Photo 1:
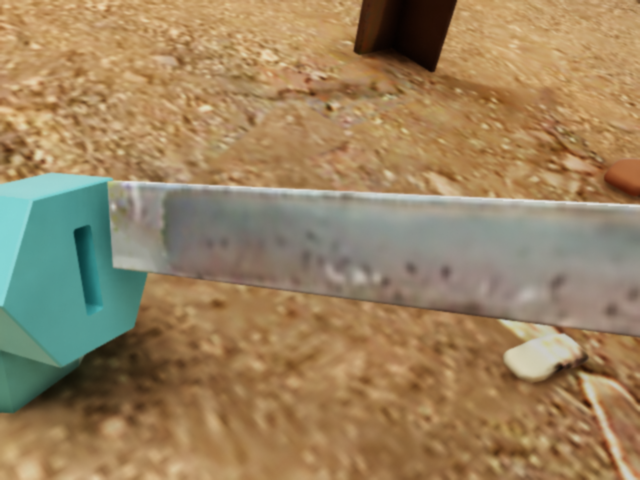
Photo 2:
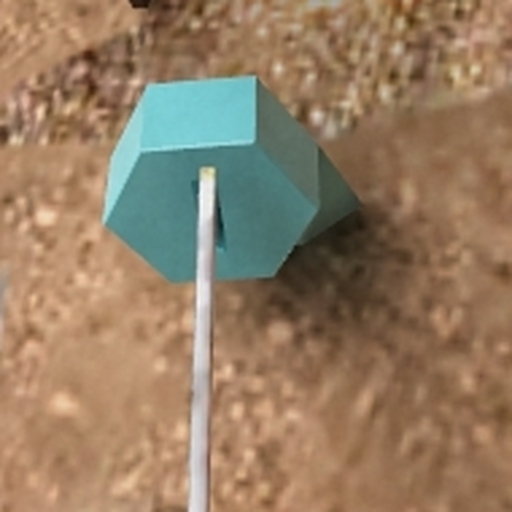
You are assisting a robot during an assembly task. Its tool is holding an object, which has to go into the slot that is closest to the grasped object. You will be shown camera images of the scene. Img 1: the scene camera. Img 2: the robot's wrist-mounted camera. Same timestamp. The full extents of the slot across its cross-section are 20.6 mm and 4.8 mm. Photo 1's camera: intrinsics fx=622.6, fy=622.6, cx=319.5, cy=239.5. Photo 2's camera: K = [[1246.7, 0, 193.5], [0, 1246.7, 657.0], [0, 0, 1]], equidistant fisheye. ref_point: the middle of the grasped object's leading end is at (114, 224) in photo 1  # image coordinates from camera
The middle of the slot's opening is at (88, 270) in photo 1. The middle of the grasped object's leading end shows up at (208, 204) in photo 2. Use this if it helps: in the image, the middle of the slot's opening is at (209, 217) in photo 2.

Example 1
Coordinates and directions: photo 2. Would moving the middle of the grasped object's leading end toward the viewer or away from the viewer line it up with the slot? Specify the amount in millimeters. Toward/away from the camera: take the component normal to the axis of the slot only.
Away, 11.4 mm

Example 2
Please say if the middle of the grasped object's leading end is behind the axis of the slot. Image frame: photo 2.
No

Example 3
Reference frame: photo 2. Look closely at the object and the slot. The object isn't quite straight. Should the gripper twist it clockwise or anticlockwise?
anticlockwise

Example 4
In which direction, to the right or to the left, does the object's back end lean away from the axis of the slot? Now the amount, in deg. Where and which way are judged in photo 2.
Right, 0.9°

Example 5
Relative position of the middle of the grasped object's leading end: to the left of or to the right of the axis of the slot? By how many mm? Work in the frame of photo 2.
Left, 0.5 mm

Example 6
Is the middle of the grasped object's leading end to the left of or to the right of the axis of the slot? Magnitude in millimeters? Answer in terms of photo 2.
Left, 0.5 mm

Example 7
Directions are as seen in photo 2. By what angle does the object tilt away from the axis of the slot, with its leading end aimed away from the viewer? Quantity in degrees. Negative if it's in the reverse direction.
1.7

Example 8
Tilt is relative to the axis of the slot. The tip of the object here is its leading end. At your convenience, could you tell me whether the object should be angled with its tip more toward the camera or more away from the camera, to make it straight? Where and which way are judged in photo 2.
Toward
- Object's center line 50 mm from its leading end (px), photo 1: (320, 243)
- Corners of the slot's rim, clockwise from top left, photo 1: (72, 229), (90, 223), (103, 308), (87, 316)
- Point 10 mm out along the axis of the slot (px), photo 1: (121, 276)
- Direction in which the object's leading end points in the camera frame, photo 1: [-0.89, -0.08, 0.45]
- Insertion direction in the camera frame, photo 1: [-0.88, -0.11, 0.46]
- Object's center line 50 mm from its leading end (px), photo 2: (202, 405)
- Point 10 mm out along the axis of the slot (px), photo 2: (208, 251)
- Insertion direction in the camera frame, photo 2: [0.04, -0.90, 0.44]
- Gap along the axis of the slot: 8.5 mm
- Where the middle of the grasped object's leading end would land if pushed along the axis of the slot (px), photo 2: (209, 175)
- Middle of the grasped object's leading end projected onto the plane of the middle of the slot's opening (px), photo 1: (86, 220)

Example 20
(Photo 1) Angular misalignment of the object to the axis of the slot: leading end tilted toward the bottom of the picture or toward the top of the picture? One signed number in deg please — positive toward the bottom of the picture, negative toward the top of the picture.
1.8

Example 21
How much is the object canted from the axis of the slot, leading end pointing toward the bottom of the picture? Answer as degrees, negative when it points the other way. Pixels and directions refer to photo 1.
1.8

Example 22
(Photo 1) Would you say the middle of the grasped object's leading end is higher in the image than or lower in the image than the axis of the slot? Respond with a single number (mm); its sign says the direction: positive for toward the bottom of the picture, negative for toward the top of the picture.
-10.9

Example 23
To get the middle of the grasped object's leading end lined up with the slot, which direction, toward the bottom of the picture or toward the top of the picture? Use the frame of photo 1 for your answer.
Down
